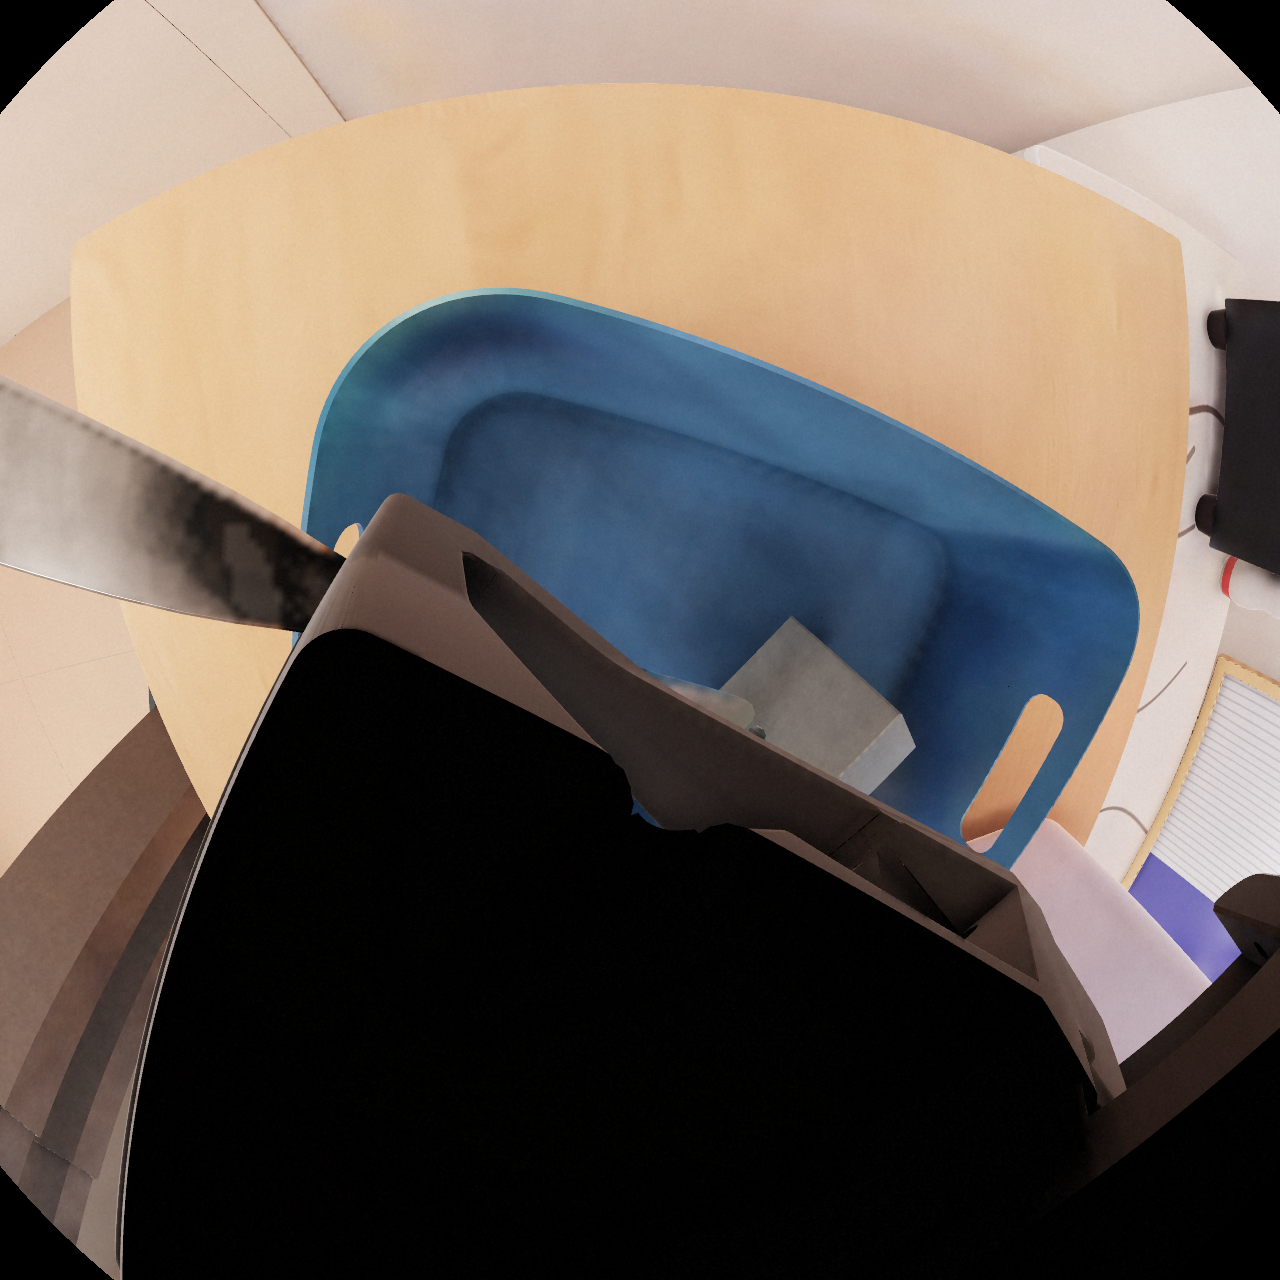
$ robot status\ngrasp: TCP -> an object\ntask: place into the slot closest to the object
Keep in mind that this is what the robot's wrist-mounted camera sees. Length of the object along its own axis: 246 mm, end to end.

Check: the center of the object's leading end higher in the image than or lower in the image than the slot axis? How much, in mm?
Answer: higher, 3.5 mm
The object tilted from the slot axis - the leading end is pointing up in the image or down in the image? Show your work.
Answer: Leading end at [742, 725]
50 mm back along its center line: [649, 698]
If it were straight, that would be at [649, 660]
The difference has a component of 36.6 px down in the image
At about 4.56 px/mm, that's 36.6 / 4.56 = 8.0 mm
Its rear end leans asin(8.0 / 50) = 9° that way, so its leading end points up in the image
Answer: up
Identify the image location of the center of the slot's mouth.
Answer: [742, 748]
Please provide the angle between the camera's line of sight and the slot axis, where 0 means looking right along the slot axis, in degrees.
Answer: 26 degrees
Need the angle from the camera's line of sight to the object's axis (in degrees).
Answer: 23 degrees
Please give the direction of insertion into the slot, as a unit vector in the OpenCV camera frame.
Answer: [0.53, 0.39, 0.76]
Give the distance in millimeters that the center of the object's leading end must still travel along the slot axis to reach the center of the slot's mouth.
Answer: 10.6 mm
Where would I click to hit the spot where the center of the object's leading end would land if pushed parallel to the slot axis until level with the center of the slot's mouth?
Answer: [755, 734]
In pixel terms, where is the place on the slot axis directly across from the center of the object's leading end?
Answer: [728, 740]
